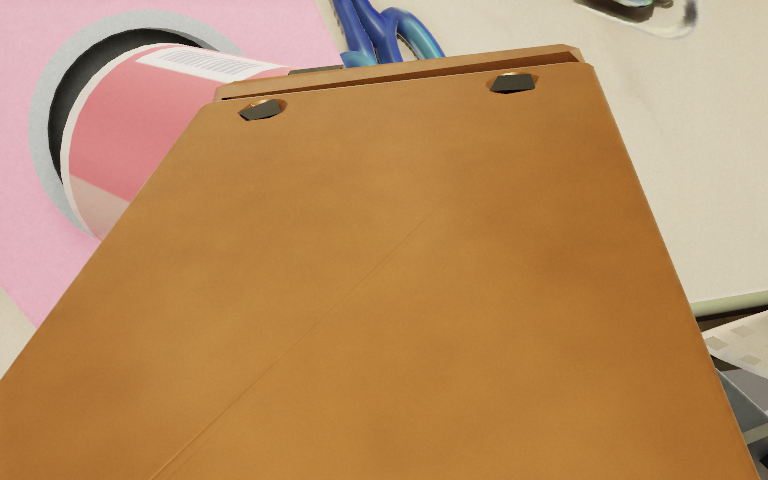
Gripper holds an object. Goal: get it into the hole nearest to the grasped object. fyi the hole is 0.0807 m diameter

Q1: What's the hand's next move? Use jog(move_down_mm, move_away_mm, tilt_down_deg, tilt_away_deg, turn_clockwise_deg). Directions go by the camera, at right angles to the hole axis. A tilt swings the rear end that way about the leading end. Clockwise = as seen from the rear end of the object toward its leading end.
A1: jog(-5.8, 0.1, 1, -18, 0)
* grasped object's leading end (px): (168, 154)
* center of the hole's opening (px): (162, 136)
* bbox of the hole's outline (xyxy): [48, 27, 260, 237]
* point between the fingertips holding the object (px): (458, 232)
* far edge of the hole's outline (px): (253, 171)
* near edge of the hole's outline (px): (53, 94)
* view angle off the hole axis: 15.2°
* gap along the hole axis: 17.1 mm
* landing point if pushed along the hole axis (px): (156, 150)
